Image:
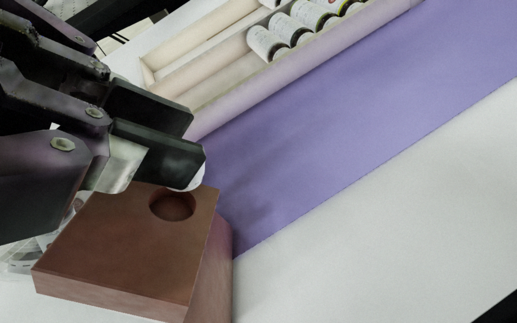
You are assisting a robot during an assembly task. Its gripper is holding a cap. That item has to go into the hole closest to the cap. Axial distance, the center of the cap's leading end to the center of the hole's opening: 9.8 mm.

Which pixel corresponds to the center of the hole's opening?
(173, 202)

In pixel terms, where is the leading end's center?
(181, 176)

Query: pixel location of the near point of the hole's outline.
(168, 221)

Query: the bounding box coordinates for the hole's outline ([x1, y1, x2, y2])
[148, 186, 196, 221]

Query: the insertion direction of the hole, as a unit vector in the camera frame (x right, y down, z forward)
[-0.32, 0.76, 0.57]

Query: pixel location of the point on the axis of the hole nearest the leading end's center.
(176, 189)

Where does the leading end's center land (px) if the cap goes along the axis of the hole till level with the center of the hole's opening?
(178, 190)

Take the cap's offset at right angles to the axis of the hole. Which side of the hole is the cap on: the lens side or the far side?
the far side

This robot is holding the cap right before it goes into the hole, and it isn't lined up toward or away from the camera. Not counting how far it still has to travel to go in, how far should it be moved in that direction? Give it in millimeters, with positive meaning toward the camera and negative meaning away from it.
+9 mm

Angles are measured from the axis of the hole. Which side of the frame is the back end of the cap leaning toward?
Left

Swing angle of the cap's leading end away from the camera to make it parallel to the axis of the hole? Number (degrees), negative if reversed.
-3
